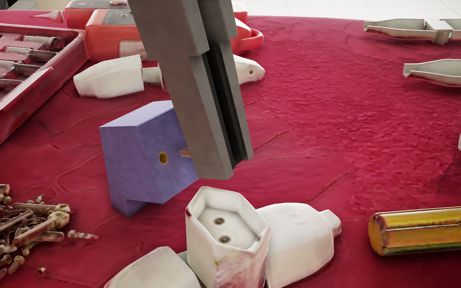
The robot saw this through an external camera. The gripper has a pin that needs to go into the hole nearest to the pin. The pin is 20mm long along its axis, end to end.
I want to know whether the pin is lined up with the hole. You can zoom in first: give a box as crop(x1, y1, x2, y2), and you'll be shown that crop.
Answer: crop(120, 100, 220, 200)
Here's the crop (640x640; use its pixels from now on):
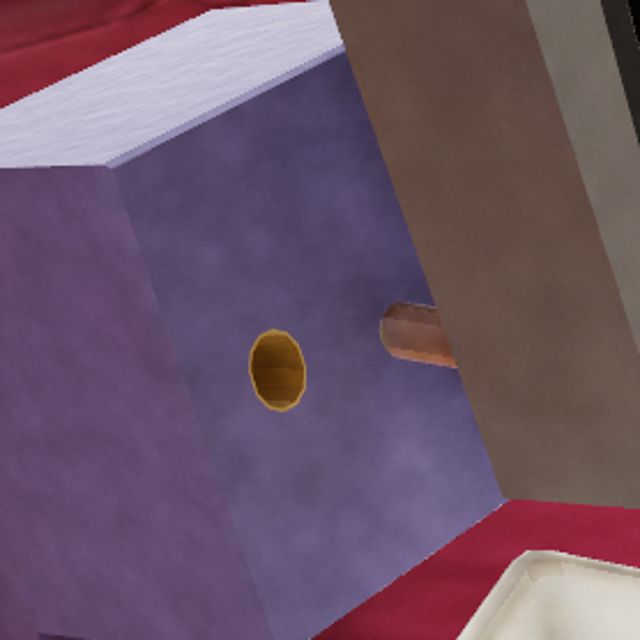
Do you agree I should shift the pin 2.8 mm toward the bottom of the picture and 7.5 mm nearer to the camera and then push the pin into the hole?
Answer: No. Swing the pin's back end 4.4° toward the top of the picture and 2.1° nearer to the camera, pivoting on its leading end. Then make that move, and guide it straight in.
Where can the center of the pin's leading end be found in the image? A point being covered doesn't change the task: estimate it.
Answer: (391, 328)
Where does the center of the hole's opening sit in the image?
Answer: (278, 370)
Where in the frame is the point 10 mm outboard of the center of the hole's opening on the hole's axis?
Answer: (389, 374)
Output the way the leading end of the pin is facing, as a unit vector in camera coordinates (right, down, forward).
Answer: [-0.78, -0.08, 0.62]
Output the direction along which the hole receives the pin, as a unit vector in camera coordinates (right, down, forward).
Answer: [-0.76, 0.00, 0.65]
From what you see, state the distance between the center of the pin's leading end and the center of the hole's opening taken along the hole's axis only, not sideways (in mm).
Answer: 2.1 mm
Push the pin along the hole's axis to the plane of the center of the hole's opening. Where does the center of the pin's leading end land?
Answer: (368, 328)
